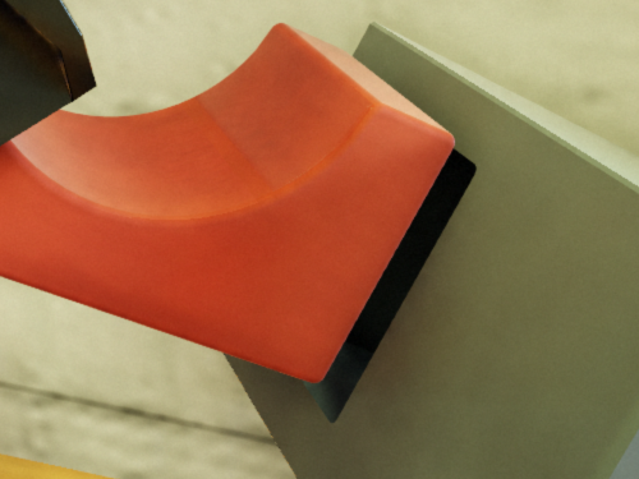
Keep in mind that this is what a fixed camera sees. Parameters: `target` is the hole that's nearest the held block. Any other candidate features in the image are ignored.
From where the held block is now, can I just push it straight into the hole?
No. Shift the held block 2.7 mm down in the image. Then push it straight in.
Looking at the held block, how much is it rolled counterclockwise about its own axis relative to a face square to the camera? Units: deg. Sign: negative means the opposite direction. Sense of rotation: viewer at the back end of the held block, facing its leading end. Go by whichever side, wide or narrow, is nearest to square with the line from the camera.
-13
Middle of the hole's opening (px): (350, 240)
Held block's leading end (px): (336, 207)
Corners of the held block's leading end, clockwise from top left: (349, 51), (462, 139), (321, 389), (234, 262)
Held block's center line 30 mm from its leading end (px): (94, 106)
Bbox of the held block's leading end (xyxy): [234, 51, 462, 389]
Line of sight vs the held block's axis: 61 deg
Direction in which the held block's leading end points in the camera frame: [0.85, 0.37, 0.37]
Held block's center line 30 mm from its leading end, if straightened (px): (94, 100)
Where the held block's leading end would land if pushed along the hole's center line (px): (362, 219)
